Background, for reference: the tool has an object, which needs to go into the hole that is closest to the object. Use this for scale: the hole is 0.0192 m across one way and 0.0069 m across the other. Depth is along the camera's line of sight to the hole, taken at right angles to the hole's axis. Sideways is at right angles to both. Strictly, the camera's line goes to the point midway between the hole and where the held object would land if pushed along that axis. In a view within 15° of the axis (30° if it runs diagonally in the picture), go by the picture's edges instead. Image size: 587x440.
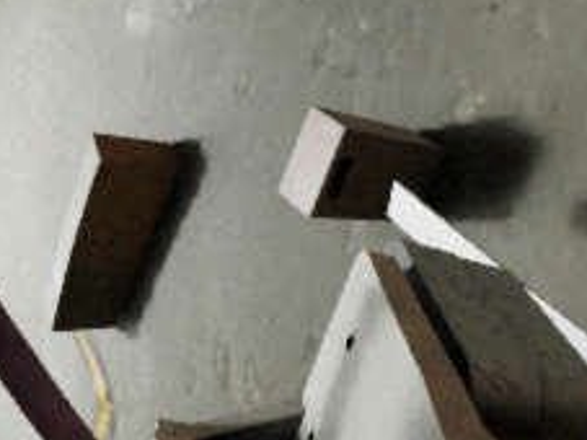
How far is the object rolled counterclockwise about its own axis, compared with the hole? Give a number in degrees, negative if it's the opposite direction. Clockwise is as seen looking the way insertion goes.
+17
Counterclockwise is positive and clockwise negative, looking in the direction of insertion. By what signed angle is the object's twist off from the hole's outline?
+17°
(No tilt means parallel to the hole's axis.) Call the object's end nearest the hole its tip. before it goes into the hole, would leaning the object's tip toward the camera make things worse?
no
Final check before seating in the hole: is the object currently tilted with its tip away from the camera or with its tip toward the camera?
It is tilted with its tip 6° away from the camera.
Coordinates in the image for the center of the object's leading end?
(392, 198)
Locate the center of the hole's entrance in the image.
(338, 180)
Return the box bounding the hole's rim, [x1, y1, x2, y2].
[323, 156, 354, 202]
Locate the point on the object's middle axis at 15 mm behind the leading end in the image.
(417, 219)
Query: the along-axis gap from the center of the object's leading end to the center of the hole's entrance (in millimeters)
27.9
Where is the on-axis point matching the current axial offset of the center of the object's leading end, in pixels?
(384, 215)
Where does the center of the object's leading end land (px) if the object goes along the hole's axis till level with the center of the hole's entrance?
(345, 164)
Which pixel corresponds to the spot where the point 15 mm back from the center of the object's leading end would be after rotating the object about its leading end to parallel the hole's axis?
(421, 218)
